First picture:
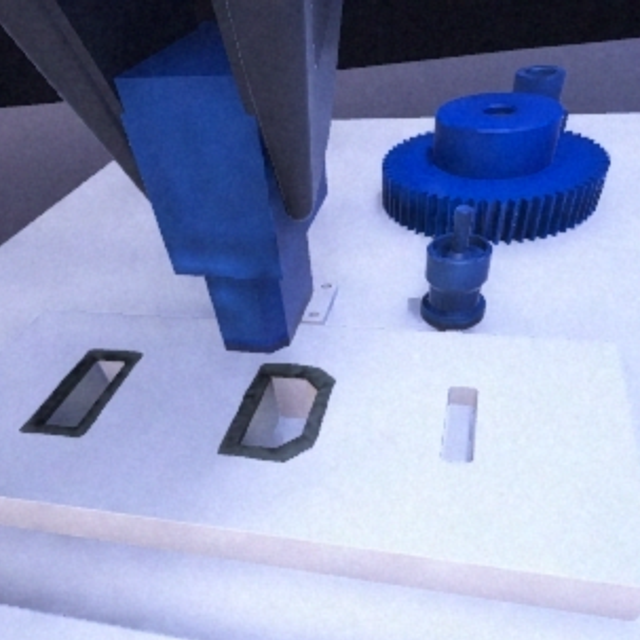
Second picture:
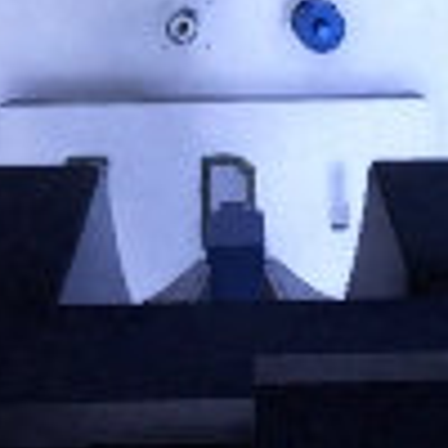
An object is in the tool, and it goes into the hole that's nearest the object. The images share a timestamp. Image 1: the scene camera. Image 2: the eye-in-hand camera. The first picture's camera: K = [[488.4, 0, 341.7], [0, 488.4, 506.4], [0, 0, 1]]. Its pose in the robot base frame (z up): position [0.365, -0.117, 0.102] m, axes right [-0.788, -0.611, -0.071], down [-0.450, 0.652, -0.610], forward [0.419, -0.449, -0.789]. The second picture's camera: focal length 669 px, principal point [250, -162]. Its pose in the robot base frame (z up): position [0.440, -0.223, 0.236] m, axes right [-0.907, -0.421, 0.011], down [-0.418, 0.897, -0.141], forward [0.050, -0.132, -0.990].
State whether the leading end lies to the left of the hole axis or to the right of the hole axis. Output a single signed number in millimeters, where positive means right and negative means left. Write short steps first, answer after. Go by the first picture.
Leading end at [274, 314], hole at [282, 408]
Gap along the axis ≈ 17.9 mm
Pushed straight in, it lands at [294, 416]
Its miss has a component of 10.1 px right
Scale that way ≈ 6.11 px/mm
Offset = 10.1 / 6.11 = 1.7 mm
Answer: 1.7

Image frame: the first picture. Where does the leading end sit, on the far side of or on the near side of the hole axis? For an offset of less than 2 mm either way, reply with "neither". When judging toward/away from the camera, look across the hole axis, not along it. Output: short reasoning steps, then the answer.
The first picture: leading end at [274, 314], hole at [282, 408]
The second picture: leading end at [237, 238], hole at [228, 201]
Let g be the gap along the axis, d the offset away from the first picture's camera, and s the offset to the right in the first picture
s ≈ 1.7 mm
In the first picture it looks 12.1 mm out along the axis: 0.77 g + 0.64 d - 0.01 s = 12.1
In the second picture it looks 7.6 mm out along the axis: 0.35 g - 0.83 d - 0.44 s = 7.6
Solving: g = 17.8 mm, d = -2.5 mm
Answer: near side

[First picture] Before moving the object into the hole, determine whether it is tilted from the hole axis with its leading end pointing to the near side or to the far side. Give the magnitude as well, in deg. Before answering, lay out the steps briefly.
Leading end at [274, 314]
20 mm back along its center line: [239, 134]
If it were straight, that would be at [238, 133]
The difference has a component of 0.9 px to the near side
At about 3.05 px/mm, that's 0.9 / 3.05 = 0.3 mm
Its tail end leans asin(0.3 / 20) = 1° that way, so its leading end points to the far side
Answer: 1° to the far side

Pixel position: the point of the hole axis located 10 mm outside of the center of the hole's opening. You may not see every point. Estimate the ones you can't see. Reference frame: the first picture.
[270, 356]

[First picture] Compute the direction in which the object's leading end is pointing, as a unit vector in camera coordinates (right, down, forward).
[0.06, 0.60, 0.80]

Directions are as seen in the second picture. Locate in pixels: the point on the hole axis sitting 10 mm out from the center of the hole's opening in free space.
[227, 217]

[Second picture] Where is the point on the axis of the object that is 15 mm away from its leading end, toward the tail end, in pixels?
[237, 271]

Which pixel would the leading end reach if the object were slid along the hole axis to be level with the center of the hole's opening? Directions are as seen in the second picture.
[237, 207]
